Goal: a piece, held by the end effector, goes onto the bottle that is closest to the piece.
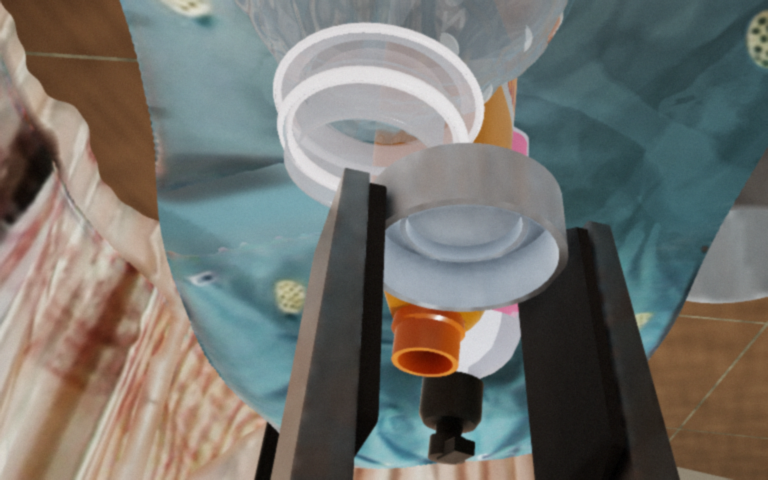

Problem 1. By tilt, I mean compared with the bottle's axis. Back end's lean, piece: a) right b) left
a
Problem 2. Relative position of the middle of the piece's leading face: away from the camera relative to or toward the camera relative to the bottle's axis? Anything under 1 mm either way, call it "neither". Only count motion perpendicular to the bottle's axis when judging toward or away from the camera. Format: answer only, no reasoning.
Away
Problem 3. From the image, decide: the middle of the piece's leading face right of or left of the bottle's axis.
Right
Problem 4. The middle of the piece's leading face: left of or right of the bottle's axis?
Right
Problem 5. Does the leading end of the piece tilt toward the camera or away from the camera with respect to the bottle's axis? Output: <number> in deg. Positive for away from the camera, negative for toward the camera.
+2
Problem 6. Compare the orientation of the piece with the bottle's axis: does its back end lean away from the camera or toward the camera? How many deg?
2 degrees toward
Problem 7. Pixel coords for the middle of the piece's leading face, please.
(463, 204)
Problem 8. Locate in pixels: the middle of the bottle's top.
(366, 169)
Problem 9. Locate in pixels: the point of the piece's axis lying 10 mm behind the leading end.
(464, 251)
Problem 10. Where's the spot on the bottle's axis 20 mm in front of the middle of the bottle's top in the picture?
(350, 264)
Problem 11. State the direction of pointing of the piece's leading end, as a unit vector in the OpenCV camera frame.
[0.05, -0.82, 0.57]
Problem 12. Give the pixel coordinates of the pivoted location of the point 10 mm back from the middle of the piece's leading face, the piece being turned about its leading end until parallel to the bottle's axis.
(459, 251)
